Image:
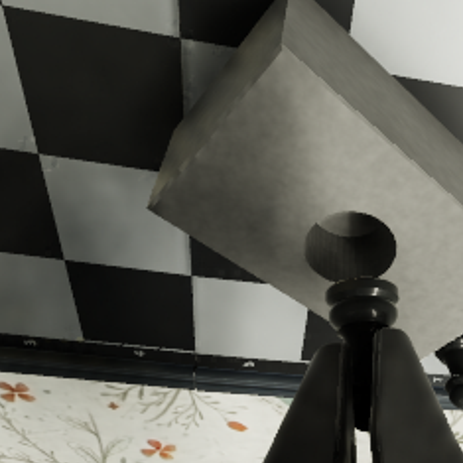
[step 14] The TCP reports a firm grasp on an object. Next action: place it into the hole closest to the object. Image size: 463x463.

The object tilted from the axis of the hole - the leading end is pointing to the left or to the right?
left
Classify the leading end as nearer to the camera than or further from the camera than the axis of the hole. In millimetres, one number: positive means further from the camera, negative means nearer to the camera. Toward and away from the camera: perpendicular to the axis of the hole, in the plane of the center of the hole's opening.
0.5
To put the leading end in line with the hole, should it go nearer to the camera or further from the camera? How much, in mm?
nearer, 0.5 mm
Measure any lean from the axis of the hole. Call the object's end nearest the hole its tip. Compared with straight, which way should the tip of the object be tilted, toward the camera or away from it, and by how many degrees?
Away from the camera, 26°
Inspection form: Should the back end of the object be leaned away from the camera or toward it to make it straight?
The back end should be leaned 26° toward the camera.
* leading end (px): (362, 290)
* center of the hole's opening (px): (350, 250)
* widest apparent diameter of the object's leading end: 73 px
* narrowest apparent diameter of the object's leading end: 26 px
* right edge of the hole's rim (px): (396, 249)
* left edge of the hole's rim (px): (303, 250)
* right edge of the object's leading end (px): (398, 288)
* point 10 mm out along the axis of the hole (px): (350, 288)
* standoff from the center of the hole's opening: 9.9 mm
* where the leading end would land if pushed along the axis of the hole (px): (361, 252)
